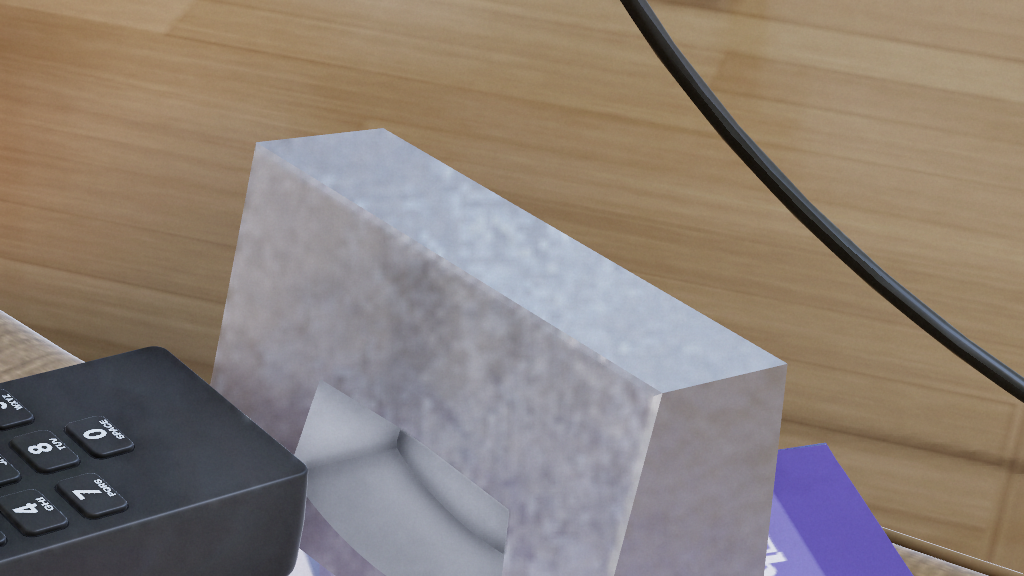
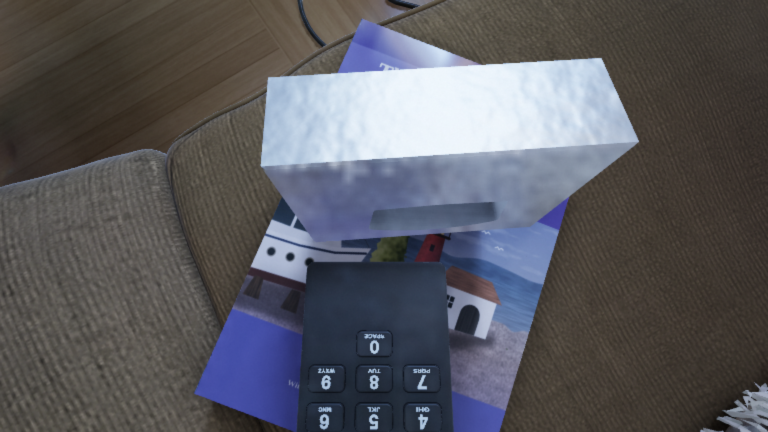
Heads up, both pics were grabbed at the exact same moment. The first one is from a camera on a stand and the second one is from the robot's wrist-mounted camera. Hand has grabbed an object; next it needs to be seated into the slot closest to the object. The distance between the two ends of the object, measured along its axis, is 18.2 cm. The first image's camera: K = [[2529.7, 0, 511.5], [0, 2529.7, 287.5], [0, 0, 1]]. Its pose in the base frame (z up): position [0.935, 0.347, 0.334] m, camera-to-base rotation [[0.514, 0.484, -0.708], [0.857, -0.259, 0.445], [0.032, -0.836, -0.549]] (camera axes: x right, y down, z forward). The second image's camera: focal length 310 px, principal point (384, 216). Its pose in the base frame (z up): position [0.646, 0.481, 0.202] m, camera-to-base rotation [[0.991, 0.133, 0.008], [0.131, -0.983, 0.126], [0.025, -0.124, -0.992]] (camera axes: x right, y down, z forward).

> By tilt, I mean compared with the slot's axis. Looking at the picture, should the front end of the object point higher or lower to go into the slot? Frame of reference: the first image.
lower
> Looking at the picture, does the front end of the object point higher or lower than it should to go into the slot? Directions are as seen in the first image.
higher
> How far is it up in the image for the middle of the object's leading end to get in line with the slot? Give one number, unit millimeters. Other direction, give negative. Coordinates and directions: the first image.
-12.2
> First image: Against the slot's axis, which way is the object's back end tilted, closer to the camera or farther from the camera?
Farther
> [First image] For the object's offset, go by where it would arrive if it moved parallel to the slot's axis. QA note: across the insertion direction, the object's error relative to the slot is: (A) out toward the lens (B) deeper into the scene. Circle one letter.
B
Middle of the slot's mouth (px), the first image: (397, 505)
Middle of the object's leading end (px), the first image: (233, 463)
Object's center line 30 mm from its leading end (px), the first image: (63, 509)
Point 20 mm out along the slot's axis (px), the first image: (298, 530)
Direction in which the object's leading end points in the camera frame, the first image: [0.77, -0.19, 0.61]
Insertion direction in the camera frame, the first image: [0.70, -0.13, 0.70]
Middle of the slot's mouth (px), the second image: (436, 218)
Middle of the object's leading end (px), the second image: (377, 263)
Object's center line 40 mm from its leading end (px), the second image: (376, 393)
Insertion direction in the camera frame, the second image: [-0.07, -0.93, 0.37]
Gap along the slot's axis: 14.6 mm
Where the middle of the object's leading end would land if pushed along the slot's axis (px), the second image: (374, 223)
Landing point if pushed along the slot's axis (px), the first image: (304, 447)
